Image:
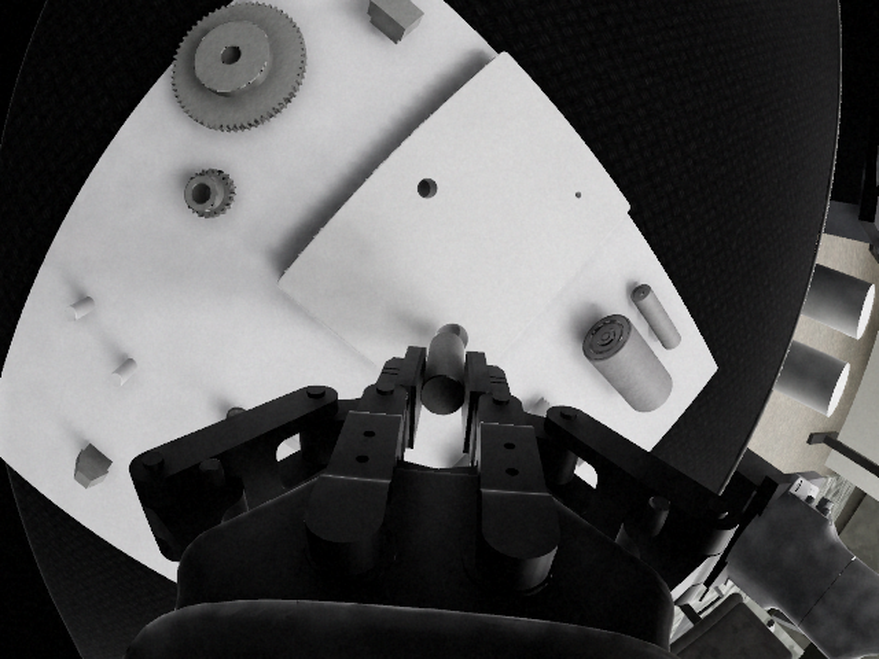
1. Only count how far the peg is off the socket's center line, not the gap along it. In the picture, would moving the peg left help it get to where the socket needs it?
No

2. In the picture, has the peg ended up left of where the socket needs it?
Yes

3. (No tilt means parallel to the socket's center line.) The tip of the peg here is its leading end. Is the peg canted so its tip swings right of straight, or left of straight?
Right
